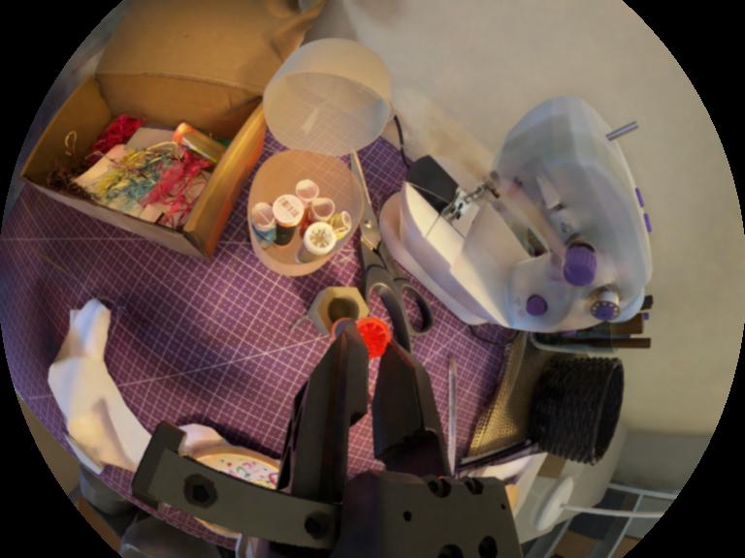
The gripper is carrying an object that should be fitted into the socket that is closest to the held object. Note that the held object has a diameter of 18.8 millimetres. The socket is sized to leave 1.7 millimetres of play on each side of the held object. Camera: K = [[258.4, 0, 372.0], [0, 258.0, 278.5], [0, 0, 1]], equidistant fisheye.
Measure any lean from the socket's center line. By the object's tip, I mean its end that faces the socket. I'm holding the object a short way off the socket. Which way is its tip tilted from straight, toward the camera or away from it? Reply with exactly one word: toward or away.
away

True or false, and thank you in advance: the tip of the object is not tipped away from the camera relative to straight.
False

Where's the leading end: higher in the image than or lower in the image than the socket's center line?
lower

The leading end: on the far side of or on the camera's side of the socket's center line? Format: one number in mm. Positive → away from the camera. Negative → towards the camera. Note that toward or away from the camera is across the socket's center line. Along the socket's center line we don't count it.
-0.3

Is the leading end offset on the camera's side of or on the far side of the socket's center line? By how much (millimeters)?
camera's side, 0.3 mm

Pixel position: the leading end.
(345, 332)

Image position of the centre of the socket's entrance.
(343, 311)

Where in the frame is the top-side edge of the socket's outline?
(343, 294)

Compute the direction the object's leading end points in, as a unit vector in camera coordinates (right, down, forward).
[-0.30, 0.15, 0.94]

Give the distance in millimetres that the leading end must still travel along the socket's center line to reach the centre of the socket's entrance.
5.1 mm

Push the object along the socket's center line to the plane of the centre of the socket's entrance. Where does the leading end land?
(343, 331)

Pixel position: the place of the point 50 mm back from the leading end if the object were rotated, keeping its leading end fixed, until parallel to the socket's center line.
(377, 336)
